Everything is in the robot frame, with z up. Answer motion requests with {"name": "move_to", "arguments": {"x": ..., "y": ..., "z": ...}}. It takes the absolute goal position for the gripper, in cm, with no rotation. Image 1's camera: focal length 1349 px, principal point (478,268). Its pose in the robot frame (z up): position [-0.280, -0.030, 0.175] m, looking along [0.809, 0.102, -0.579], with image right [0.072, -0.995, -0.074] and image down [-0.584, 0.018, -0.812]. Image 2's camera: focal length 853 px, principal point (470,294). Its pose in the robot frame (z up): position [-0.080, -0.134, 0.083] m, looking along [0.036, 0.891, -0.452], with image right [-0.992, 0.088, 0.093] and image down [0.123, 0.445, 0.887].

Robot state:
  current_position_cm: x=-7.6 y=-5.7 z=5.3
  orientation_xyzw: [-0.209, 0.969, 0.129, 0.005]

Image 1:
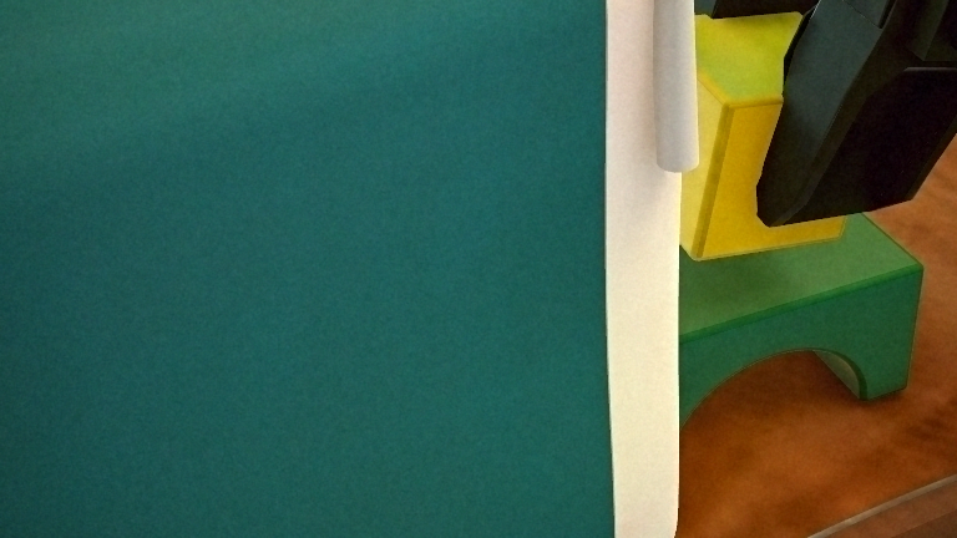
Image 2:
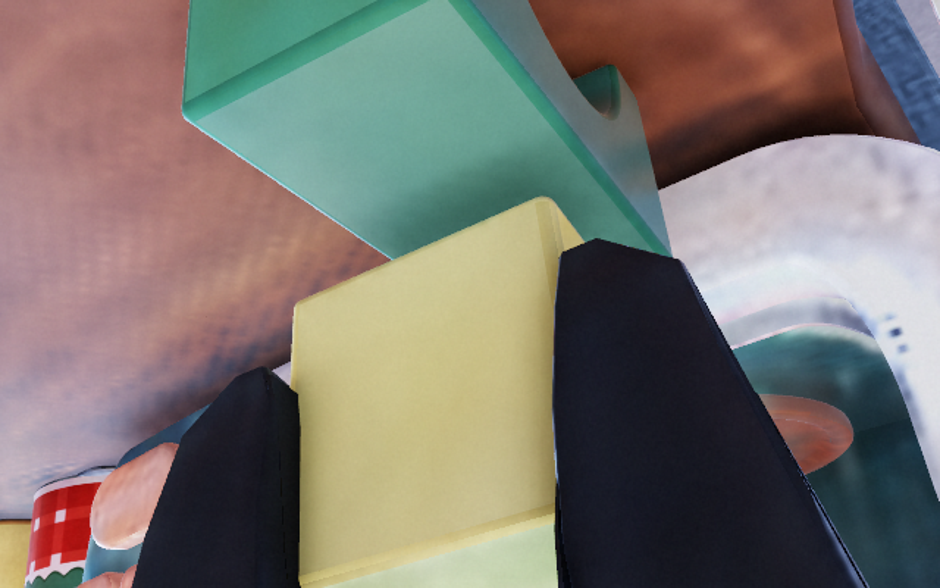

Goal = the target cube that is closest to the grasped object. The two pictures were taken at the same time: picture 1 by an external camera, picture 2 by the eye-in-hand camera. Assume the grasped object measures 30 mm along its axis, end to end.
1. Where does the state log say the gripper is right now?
x=-7.6 y=-5.7 z=5.3

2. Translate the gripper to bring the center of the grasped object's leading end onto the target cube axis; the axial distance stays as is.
{"name": "move_to", "arguments": {"x": -7.6, "y": -5.9, "z": 5.3}}
